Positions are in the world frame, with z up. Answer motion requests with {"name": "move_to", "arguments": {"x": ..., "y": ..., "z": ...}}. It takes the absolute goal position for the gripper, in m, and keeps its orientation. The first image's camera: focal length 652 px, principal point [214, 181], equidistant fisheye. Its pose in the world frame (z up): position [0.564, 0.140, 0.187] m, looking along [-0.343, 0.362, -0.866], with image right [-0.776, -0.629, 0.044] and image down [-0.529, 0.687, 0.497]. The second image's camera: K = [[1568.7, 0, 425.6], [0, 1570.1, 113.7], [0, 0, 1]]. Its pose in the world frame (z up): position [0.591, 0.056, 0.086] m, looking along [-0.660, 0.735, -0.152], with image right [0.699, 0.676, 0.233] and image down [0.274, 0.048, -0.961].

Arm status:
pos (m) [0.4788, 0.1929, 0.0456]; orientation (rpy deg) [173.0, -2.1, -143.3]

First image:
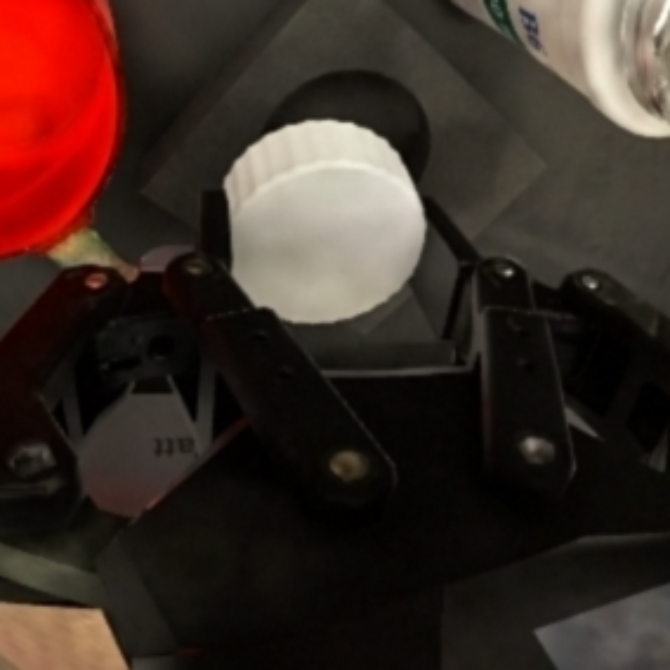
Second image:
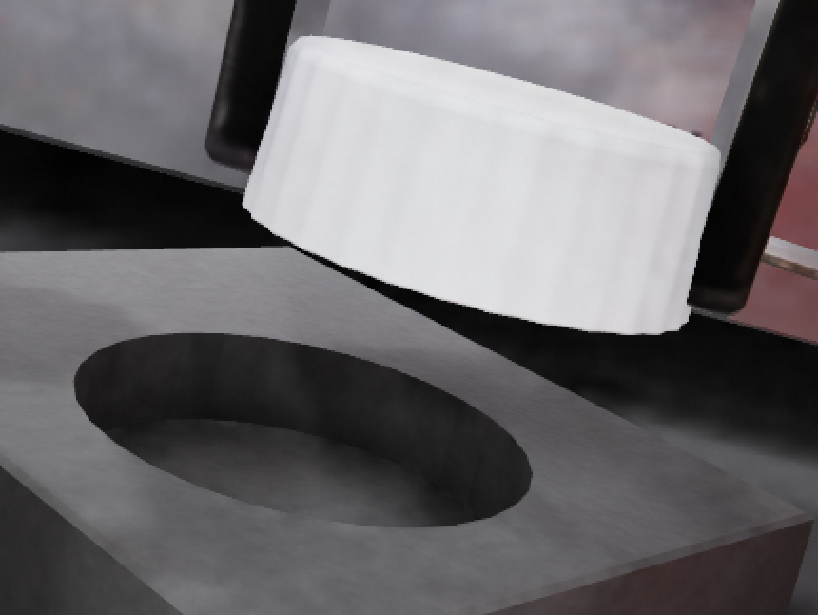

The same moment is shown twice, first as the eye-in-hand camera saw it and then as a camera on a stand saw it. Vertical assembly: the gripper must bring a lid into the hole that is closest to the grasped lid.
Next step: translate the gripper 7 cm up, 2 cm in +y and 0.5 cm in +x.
{"name": "move_to", "arguments": {"x": 0.4838, "y": 0.2129, "z": 0.1156}}
